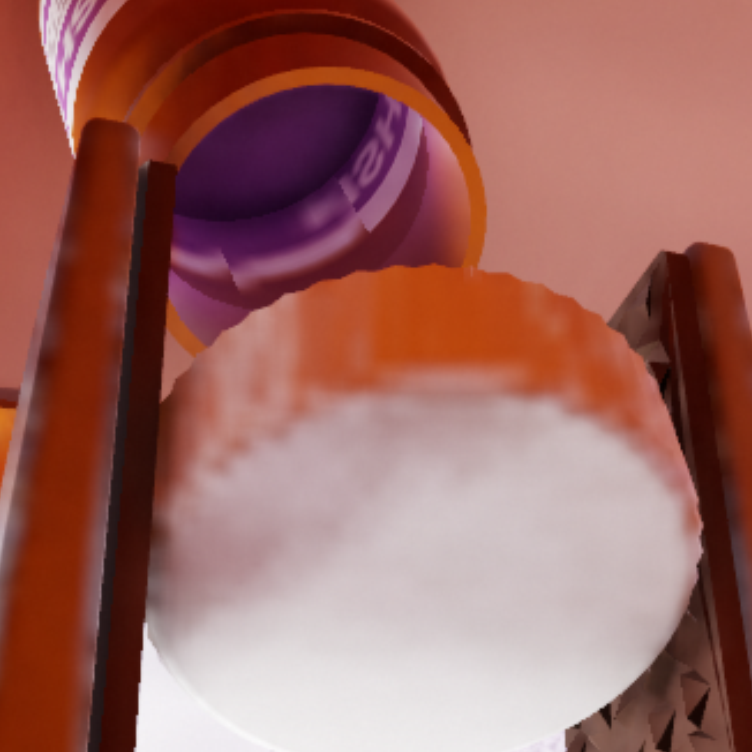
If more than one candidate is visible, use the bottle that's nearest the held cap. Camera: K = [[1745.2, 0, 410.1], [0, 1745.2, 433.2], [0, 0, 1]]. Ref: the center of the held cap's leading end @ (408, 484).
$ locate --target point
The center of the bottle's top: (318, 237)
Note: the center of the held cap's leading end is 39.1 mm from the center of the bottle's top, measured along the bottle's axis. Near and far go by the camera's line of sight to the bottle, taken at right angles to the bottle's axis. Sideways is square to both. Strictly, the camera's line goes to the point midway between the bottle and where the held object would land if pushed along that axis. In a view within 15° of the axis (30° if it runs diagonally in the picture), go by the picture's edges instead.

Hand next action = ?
Tilt the held cap's tail end 12° right and 5° closer to the camera, pivoting on its leading end. Shift the held cap 3 mm right. Then slide it straight on.

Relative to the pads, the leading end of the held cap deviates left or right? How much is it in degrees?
0°
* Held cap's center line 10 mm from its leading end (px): (424, 587)
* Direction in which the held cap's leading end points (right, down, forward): [-0.11, -0.64, 0.76]
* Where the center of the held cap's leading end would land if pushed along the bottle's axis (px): (291, 250)
